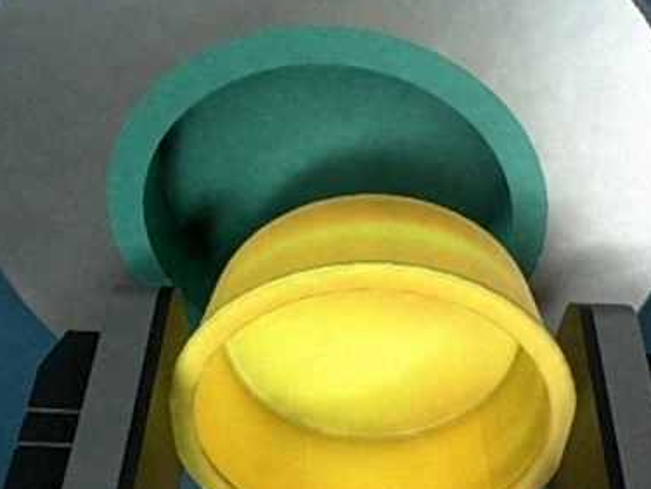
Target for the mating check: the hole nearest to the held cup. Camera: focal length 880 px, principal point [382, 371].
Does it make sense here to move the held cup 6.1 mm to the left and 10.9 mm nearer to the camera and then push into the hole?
Not yet. Swing the held cup's tail end 5.0 deg further from the camera, pivoting on its leading end. Then make that move, and guide it straight in.
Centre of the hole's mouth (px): [329, 233]
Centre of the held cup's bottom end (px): [372, 327]
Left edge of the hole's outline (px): [144, 223]
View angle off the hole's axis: 39.3 deg
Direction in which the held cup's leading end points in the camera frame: [-0.01, -0.68, 0.73]
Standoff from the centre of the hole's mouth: 5.4 mm
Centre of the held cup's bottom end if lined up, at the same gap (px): [327, 262]
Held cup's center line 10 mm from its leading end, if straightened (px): [371, 385]
